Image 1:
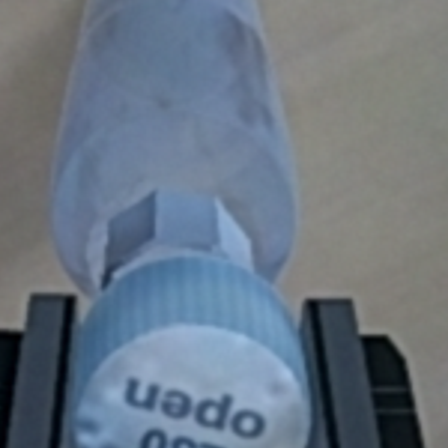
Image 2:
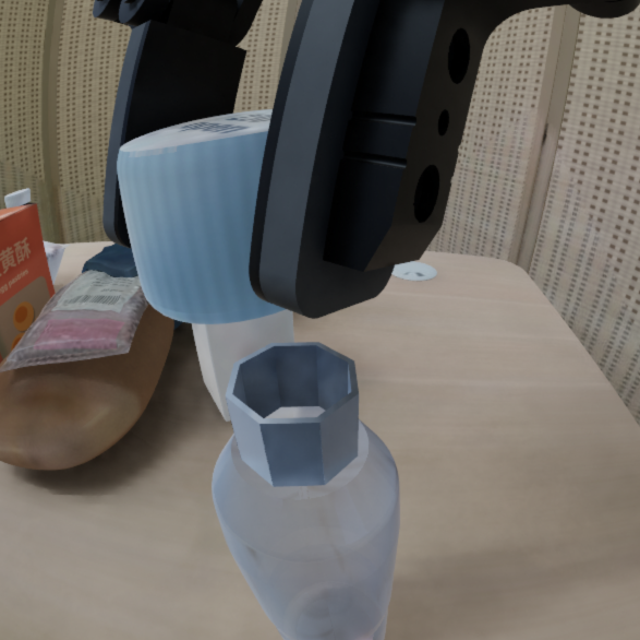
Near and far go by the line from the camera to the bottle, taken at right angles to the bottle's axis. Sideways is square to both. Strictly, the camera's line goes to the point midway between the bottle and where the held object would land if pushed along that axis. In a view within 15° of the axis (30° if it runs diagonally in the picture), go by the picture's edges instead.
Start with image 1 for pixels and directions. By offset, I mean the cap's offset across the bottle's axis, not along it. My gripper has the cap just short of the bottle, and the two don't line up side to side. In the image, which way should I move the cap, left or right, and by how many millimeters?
Left, 2 mm
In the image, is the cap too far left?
No
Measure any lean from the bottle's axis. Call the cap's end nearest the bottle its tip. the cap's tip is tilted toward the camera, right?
no
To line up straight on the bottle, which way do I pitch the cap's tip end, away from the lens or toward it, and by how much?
Toward the lens, 7°
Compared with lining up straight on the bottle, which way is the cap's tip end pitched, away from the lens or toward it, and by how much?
Away from the lens, 7°
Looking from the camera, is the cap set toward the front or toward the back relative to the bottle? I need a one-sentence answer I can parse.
It is set toward the front.
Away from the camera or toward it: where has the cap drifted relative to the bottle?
Toward it
